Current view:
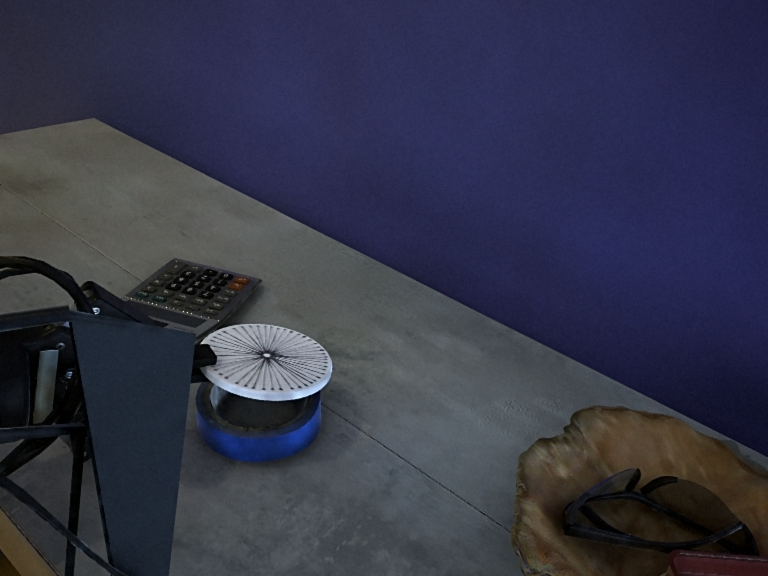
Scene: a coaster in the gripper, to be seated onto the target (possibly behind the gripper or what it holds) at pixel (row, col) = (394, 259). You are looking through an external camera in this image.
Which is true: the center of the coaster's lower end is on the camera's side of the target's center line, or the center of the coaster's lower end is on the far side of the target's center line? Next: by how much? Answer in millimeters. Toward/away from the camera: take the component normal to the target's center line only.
far side, 15.0 mm

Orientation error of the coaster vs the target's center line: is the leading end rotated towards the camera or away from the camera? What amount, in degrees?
towards, 7°

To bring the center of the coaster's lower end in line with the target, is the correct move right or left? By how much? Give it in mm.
left, 4.3 mm

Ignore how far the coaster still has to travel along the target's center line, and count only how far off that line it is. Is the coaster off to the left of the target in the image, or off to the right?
It's off to the right.

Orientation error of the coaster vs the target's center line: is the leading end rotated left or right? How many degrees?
left, 7°

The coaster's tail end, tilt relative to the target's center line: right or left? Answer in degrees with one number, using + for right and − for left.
7
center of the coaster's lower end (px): [265, 363]
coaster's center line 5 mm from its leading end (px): [266, 358]
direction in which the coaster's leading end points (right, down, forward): [-0.21, 0.90, 0.39]
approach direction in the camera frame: [-0.11, 0.84, 0.53]
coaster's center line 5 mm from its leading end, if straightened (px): [265, 358]
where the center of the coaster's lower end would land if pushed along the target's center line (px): [265, 381]
